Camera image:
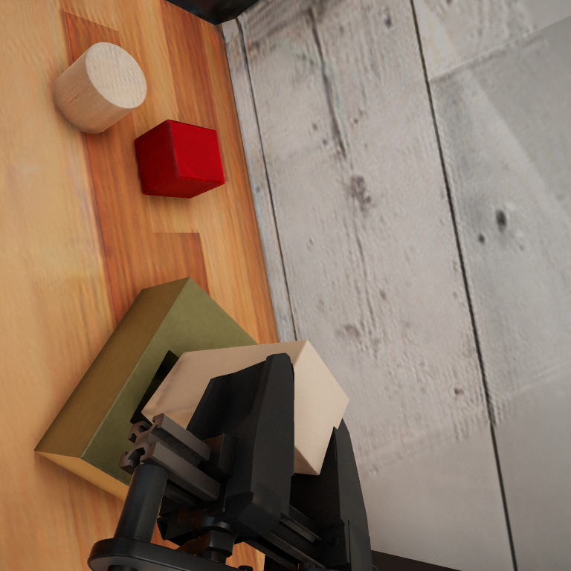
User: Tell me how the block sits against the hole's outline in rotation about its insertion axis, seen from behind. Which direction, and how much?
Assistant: Clockwise, 8.9 degrees
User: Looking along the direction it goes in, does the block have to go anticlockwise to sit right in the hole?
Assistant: Yes
